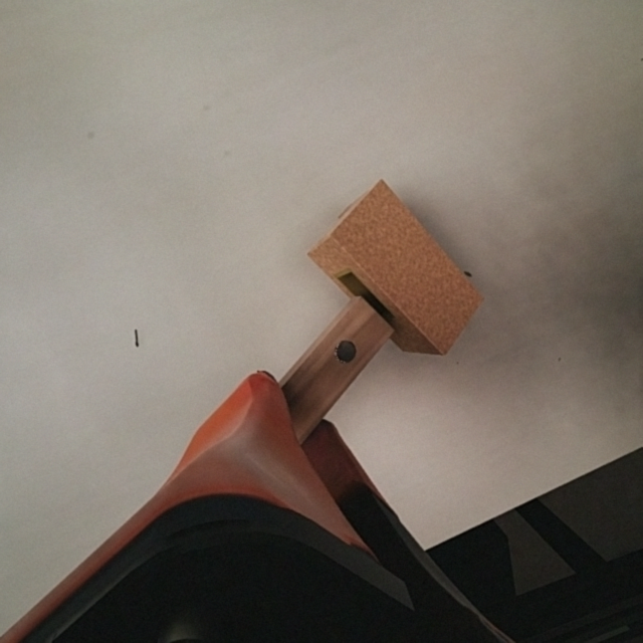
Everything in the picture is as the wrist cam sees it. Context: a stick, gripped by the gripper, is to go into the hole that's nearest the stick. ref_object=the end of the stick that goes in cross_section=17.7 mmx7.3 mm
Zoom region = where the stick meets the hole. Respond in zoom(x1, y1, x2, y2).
zoom(220, 190, 470, 440)
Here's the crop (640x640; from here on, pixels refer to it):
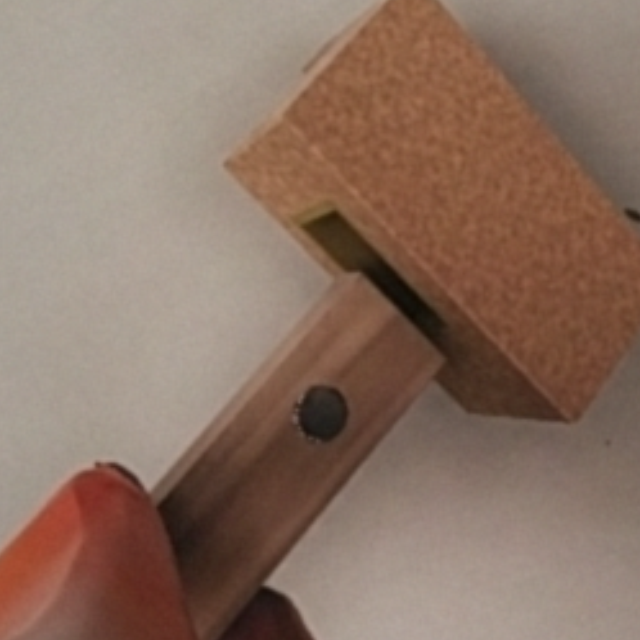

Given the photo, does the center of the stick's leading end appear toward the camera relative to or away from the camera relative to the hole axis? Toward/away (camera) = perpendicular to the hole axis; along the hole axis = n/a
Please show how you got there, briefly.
Leading end at (394, 315), hole at (372, 275)
Gap along the axis ≈ 1.9 mm
Pushed straight in, it lands at (402, 305)
Its miss has a component of 5.6 px away from the camera
Scale that way ≈ 2.87 px/mm
Offset = 5.6 / 2.87 = 2.0 mm
So: away

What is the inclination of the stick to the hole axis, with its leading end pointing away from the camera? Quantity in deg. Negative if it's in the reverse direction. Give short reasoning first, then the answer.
If it were straight, the stick would be seen about 68° from end-on
It's seen about 73° from end-on
Its back end leans 73 - 68 = 5° away from the camera, so its leading end points toward the camera
So: -5

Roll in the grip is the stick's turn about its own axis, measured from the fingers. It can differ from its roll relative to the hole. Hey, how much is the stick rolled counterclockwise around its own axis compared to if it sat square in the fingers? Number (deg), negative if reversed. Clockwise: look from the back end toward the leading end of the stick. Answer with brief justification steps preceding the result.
Across its leading end, its midline runs from (351, 270) to (436, 357)
Square in the fingers, that would run from (353, 270) to (432, 357)
So it's rolled about 6° counterclockwise
So: 6

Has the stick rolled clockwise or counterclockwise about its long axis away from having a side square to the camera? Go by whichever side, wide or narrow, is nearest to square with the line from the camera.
clockwise

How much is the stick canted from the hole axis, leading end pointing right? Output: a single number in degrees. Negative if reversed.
2

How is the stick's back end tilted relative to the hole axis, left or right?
left

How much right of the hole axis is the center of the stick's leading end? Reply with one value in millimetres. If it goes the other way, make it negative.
5.8

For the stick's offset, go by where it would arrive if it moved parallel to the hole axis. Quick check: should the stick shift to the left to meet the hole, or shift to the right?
It should shift to the left.

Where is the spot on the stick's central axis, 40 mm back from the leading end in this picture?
(202, 542)

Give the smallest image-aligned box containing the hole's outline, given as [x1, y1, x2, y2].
[299, 209, 449, 331]

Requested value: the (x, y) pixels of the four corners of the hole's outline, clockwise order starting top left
(299, 225), (335, 209), (449, 327), (404, 331)

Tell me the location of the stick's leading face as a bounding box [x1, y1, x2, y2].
[340, 269, 449, 359]

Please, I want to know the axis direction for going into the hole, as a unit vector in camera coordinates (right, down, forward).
[0.62, -0.74, 0.25]

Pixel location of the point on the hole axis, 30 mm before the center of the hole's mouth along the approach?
(234, 444)

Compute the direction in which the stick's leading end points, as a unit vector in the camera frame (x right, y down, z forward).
[0.65, -0.74, 0.17]

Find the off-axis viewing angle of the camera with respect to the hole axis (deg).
67 deg

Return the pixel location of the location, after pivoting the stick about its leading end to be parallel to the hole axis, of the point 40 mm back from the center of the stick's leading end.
(209, 549)

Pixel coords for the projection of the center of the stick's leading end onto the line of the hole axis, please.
(364, 284)
